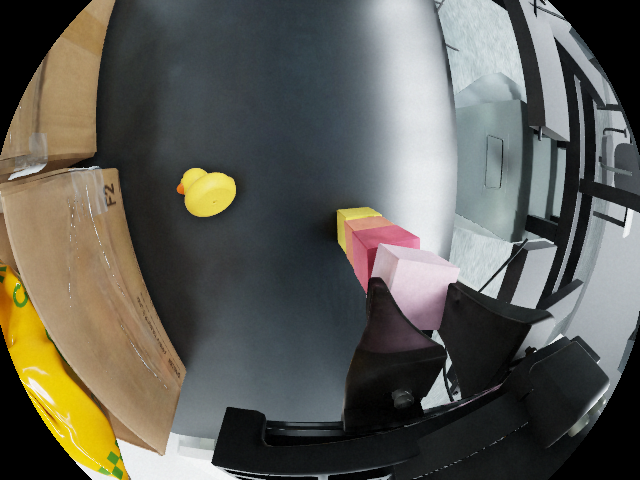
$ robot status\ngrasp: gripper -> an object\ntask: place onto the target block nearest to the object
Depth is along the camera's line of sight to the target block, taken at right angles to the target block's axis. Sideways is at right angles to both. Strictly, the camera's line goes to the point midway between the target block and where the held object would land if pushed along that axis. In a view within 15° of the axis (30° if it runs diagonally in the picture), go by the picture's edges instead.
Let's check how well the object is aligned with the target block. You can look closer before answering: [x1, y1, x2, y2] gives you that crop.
[340, 210, 480, 350]
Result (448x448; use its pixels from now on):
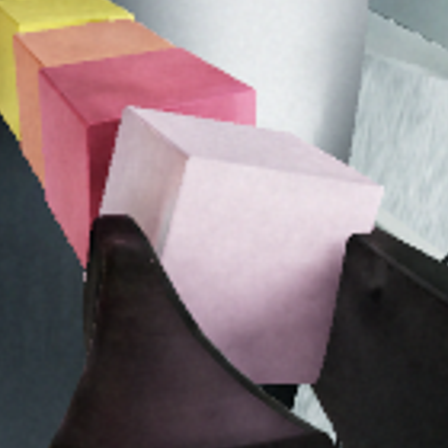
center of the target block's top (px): (175, 188)
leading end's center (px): (189, 207)
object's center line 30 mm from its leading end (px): (253, 274)
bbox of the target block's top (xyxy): [85, 88, 260, 282]
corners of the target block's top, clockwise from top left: (85, 119), (260, 88), (248, 244), (88, 282)
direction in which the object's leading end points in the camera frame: [-0.01, -0.19, 0.98]
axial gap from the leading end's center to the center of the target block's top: 8 mm
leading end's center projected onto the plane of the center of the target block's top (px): (172, 189)
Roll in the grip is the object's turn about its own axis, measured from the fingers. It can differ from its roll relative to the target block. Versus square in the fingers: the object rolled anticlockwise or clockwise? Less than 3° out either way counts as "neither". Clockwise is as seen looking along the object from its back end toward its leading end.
clockwise
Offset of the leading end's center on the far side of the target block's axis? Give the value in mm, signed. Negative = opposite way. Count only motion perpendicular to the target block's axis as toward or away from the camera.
0
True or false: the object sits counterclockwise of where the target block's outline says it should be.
False.
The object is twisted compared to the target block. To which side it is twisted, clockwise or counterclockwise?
Clockwise
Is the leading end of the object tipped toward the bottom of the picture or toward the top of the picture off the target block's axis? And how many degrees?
0°
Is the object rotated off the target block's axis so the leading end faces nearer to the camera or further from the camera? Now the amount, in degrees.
further, 11°
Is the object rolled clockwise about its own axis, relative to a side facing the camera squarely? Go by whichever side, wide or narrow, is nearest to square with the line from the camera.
no
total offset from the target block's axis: 1 mm
